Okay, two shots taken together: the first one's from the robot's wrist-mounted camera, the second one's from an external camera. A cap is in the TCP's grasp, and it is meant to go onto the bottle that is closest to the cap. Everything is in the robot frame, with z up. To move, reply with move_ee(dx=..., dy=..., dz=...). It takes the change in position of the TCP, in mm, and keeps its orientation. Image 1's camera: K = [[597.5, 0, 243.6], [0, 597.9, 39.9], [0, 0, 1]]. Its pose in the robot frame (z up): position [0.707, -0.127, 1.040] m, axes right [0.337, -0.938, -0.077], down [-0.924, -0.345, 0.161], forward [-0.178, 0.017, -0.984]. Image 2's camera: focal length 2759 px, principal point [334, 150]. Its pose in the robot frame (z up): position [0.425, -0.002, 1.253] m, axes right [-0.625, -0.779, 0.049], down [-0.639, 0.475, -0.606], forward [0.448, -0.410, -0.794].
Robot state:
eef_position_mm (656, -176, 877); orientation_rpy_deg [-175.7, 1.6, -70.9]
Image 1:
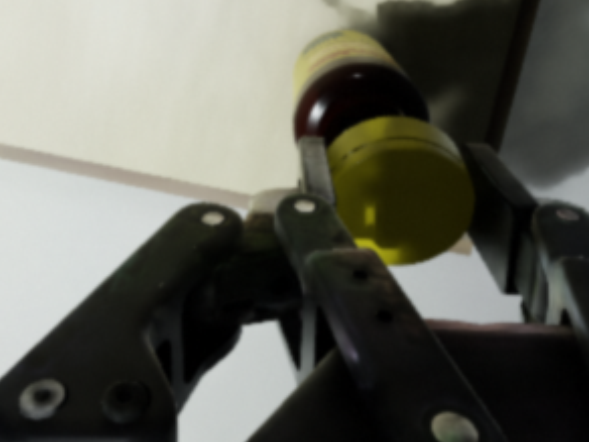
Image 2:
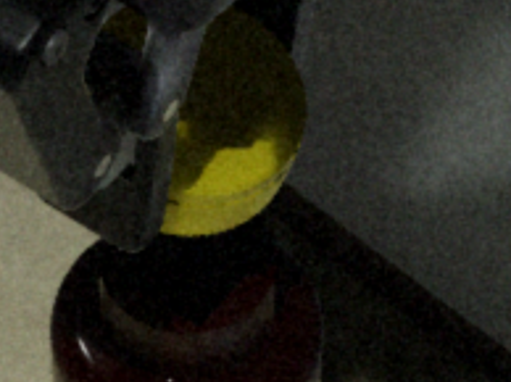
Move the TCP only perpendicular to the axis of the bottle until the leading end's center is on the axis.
move_ee(dx=-4, dy=0, dz=0)
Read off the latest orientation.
[-175.7, 1.6, -70.9]
